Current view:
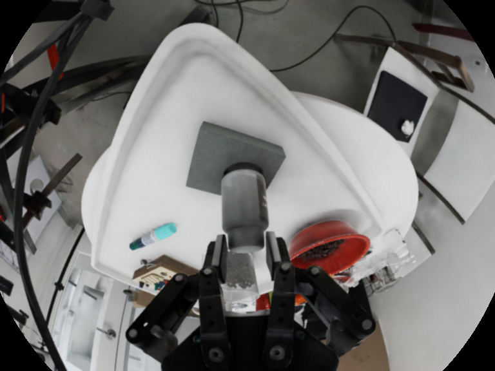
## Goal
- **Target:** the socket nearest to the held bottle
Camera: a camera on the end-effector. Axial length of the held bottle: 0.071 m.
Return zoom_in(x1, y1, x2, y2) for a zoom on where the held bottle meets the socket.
zoom_in(150, 120, 300, 270)
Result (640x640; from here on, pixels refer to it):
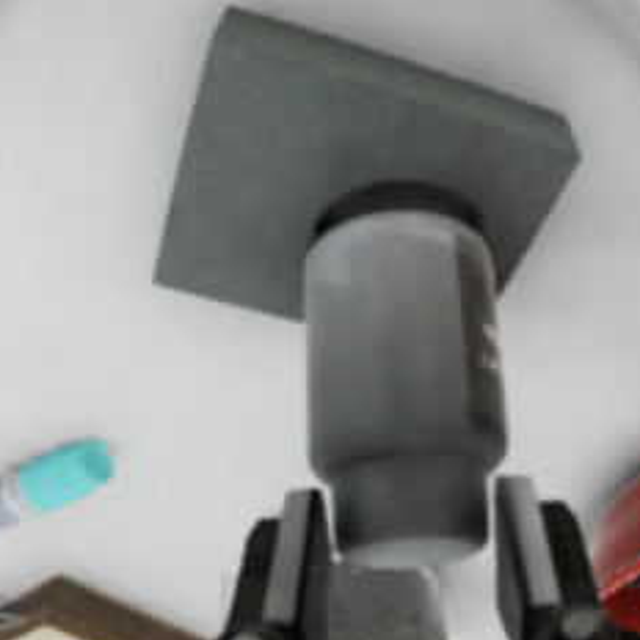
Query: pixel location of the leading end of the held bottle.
(397, 260)
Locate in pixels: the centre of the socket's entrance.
(398, 250)
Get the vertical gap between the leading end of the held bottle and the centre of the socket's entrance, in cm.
0.8 cm
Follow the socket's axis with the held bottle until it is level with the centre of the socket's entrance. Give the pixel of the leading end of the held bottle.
(396, 240)
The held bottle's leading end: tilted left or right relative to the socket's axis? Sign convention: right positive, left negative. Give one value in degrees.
-1
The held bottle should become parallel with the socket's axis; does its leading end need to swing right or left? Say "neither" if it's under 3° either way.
neither
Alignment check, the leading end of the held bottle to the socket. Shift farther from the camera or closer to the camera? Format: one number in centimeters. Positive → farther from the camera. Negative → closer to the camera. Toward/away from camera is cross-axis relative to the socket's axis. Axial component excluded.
0.3
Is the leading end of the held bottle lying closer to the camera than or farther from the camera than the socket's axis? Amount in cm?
Closer, 0.3 cm
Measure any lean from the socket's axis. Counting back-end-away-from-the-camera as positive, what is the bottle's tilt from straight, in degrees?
16 degrees
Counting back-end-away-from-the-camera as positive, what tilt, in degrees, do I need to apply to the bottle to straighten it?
-16 degrees
